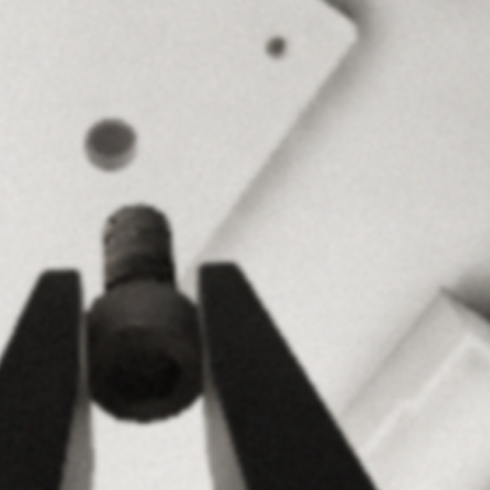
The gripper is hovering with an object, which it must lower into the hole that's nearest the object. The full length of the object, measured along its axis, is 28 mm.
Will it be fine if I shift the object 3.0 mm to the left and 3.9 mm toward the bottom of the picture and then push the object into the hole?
Not yet. Tilt the object's rear end 11.9 degrees toward the top of the picture, pivoting on its leading end. Then make that move, and guide it straight in.
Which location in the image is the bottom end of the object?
(136,231)
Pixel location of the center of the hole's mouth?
(111,145)
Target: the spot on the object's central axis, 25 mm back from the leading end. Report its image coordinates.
(144,357)
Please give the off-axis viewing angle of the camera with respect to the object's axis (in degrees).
30.7 degrees
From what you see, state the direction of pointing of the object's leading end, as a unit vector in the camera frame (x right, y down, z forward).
[-0.07, -0.60, 0.80]
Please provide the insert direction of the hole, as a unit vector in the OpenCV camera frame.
[-0.07, -0.42, 0.91]
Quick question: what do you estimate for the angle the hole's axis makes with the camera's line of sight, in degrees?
14.5 degrees
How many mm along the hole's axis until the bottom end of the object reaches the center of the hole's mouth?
Unclear when looking along the axis: probably 47 to 67 mm. A look from the side would help.
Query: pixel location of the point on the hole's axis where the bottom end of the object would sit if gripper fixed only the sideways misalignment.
(112,262)
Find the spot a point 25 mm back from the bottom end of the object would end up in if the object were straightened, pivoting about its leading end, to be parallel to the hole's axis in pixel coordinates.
(142,312)
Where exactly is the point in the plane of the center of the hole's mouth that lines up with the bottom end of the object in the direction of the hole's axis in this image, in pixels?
(129,121)
